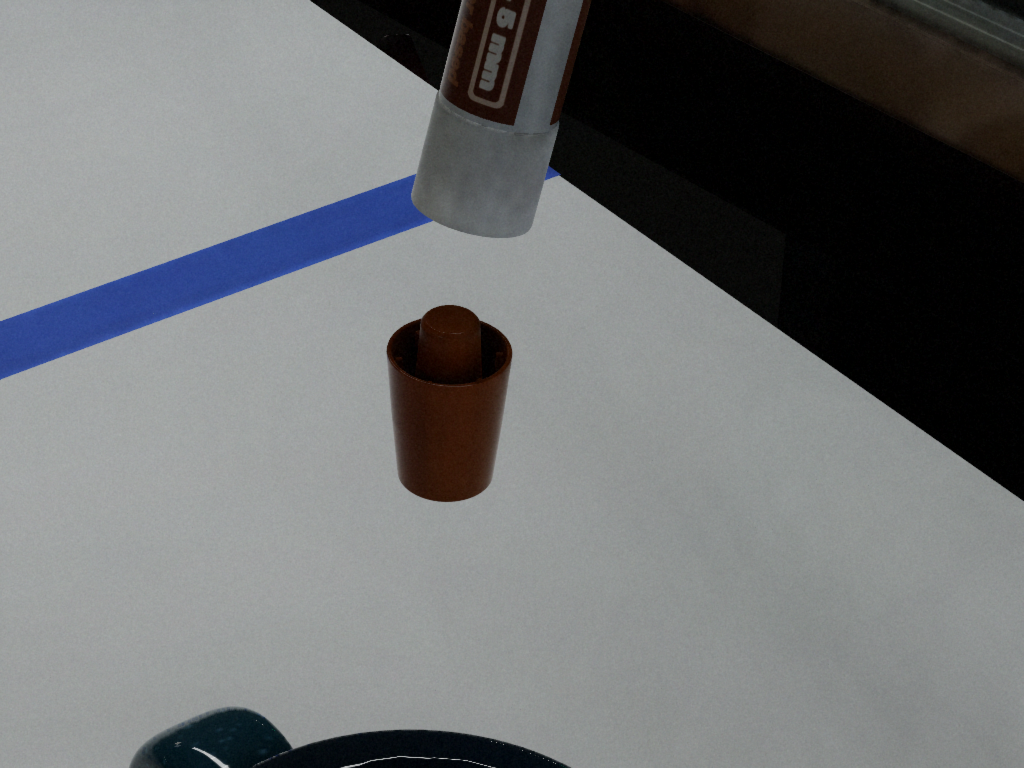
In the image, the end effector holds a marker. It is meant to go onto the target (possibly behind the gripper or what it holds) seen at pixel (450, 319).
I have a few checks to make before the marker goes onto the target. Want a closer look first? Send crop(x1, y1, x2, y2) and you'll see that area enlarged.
crop(200, 0, 640, 440)
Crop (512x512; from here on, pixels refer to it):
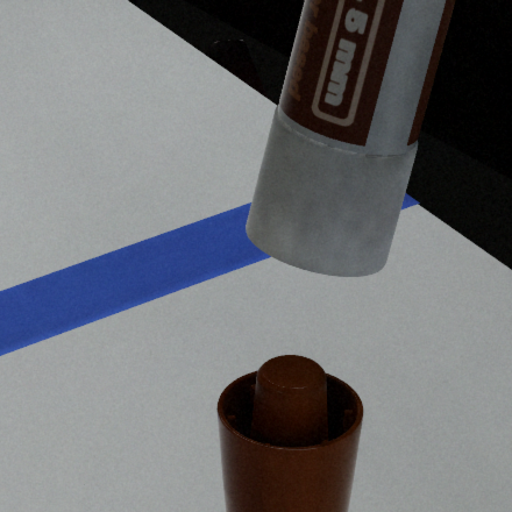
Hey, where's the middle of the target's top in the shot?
(291, 371)
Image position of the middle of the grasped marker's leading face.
(315, 246)
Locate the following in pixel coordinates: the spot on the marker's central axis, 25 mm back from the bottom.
(364, 58)
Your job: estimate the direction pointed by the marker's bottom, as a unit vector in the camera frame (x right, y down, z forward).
[-0.24, 0.88, 0.41]
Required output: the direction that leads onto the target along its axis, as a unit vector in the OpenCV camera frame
[-0.04, 0.81, 0.58]
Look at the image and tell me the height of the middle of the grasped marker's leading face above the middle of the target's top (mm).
20.0 mm
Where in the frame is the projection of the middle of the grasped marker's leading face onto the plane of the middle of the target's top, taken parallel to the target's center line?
(310, 380)
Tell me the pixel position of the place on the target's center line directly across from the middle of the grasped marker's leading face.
(296, 237)
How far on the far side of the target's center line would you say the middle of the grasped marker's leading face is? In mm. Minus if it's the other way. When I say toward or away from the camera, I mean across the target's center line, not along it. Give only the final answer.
-1.9
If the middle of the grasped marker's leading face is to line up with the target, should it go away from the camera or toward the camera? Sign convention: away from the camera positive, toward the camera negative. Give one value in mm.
1.9
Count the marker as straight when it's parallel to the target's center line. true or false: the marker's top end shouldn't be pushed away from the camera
true
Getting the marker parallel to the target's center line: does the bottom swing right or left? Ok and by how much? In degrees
Right, 12 deg
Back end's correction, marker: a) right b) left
b
